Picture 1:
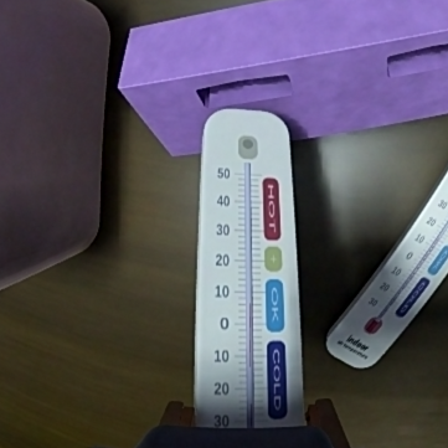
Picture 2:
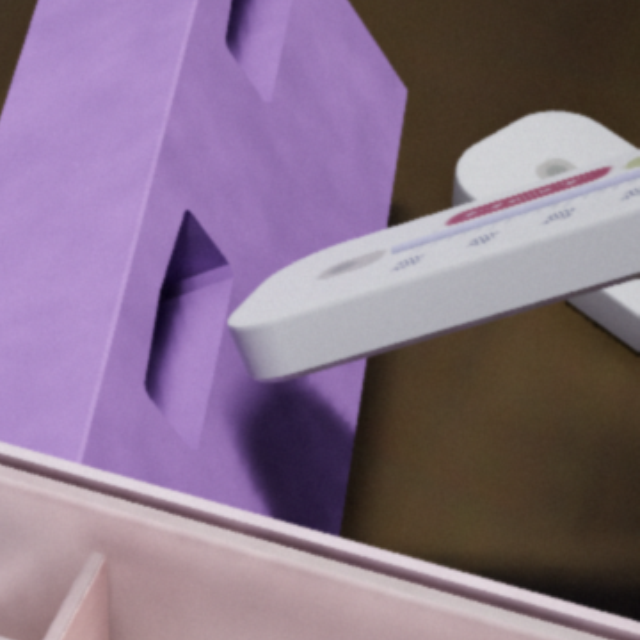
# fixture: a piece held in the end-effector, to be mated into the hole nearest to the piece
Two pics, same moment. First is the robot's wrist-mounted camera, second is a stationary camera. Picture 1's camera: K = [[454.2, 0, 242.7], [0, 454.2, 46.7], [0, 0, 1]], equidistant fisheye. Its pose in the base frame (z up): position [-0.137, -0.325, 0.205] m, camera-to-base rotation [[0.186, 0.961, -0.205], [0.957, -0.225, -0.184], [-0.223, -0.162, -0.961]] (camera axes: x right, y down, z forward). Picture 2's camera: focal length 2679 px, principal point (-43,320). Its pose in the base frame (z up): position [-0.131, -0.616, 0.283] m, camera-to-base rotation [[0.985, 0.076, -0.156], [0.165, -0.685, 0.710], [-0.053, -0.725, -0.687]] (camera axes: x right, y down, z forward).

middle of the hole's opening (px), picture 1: (244,91)
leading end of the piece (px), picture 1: (245,114)
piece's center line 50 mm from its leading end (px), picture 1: (247,245)
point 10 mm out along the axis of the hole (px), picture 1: (244,113)
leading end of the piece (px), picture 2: (254,328)
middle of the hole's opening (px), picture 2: (188,324)
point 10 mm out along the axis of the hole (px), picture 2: (253,302)
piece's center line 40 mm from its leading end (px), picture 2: (538,241)
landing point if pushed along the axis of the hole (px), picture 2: (201,346)
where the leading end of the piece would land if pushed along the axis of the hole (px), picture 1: (245,97)
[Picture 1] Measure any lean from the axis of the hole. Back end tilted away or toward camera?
away
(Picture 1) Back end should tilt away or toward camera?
toward
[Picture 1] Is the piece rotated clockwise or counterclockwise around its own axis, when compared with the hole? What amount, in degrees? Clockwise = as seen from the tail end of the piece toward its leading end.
clockwise, 24°
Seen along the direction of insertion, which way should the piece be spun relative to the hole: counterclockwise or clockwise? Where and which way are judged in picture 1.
It should be spun counterclockwise.
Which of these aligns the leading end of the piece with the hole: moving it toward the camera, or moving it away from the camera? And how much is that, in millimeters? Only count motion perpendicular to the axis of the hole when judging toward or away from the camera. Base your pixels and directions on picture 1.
toward, 4 mm
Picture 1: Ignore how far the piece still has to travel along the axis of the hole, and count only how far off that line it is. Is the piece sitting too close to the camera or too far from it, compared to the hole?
Too far
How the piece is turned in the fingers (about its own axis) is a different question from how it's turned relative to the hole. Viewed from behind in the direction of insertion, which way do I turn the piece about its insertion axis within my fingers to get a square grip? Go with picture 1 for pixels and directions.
Anticlockwise
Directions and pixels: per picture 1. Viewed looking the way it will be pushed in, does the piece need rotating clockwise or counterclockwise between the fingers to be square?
counterclockwise
